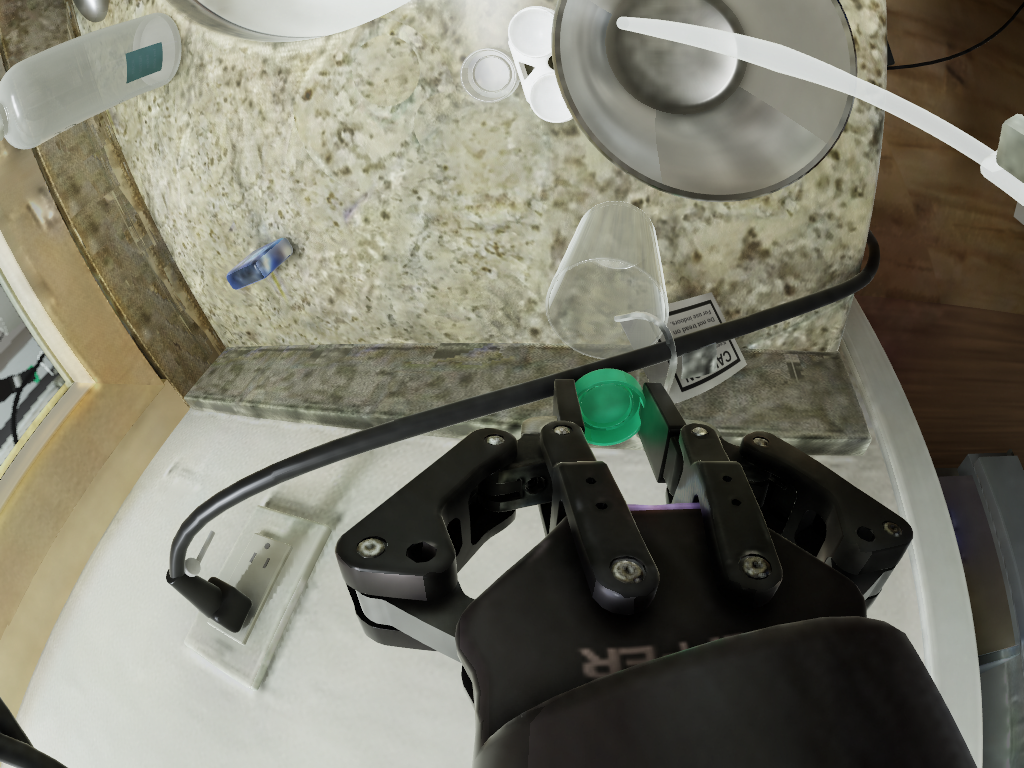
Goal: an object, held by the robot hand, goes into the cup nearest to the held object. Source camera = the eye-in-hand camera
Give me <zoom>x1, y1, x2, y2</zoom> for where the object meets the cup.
<zoom>450, 160, 730, 440</zoom>
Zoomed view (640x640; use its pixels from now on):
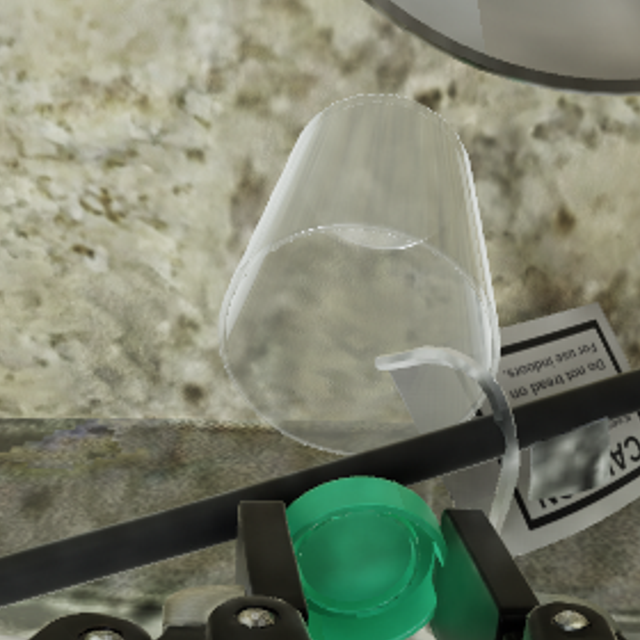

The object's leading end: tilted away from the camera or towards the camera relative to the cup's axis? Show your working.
Leading end at (354, 550)
10 mm back along its center line: (362, 585)
If it were straight, that would be at (348, 594)
The difference has a component of 8.8 px towards the camera
At about 4.1 px/mm, that's 8.8 / 4.1 = 2.1 mm
Its rear end leans asin(2.1 / 10) = 12° that way, so its leading end points away from the camera
Answer: Away

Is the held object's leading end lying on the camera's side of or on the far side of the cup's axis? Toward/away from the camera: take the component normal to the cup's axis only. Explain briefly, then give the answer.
Leading end at (354, 550), cup at (357, 349)
Gap along the axis ≈ 35.2 mm
Pushed straight in, it lands at (371, 420)
Its miss has a component of 68.5 px away from the camera
Scale that way ≈ 4.2 px/mm
Offset = 68.5 / 4.2 = 16.3 mm
Answer: Far side

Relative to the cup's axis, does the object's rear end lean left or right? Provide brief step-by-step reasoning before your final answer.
Leading end at (354, 550)
10 mm back along its center line: (362, 585)
If it were straight, that would be at (348, 594)
The difference has a component of 12.3 px right
At about 6.11 px/mm, that's 12.3 / 6.11 = 2.0 mm
Its rear end leans asin(2.0 / 10) = 12° that way, so its leading end points left
Answer: Right

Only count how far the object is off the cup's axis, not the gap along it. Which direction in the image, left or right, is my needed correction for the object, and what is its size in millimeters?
Left, 4.4 mm
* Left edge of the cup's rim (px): (224, 332)
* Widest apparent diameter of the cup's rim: 268 px
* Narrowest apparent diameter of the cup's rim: 219 px
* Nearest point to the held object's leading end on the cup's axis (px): (338, 476)
